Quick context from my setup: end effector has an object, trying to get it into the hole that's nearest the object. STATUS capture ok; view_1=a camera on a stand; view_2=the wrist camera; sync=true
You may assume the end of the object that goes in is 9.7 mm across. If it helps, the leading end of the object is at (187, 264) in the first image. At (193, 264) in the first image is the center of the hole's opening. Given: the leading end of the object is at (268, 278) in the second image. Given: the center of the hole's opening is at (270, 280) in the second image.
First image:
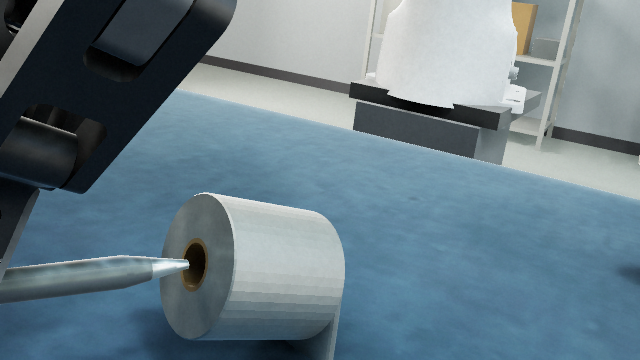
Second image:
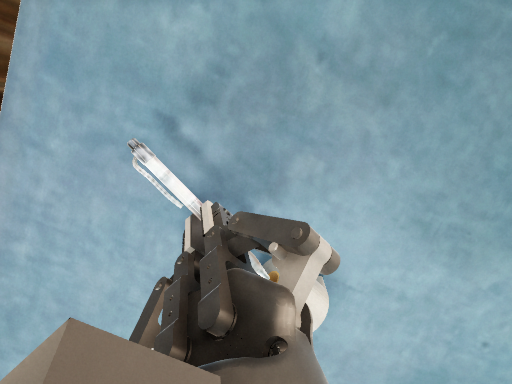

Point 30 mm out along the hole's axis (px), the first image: (100, 256)
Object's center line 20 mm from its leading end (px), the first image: (123, 271)
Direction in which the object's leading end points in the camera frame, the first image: [0.81, -0.03, 0.59]
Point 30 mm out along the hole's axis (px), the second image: (244, 259)
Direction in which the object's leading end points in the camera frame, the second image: [0.67, 0.72, 0.18]
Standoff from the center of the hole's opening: 2.4 mm
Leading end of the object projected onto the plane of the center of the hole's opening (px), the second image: (270, 280)
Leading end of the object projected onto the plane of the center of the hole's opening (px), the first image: (194, 264)

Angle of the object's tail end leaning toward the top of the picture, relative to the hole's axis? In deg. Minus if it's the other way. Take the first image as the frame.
-11.0

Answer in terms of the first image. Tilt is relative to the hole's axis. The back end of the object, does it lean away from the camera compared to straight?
Yes

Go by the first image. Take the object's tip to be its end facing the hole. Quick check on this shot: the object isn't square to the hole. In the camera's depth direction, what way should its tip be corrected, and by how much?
Away from the camera, 5.7°
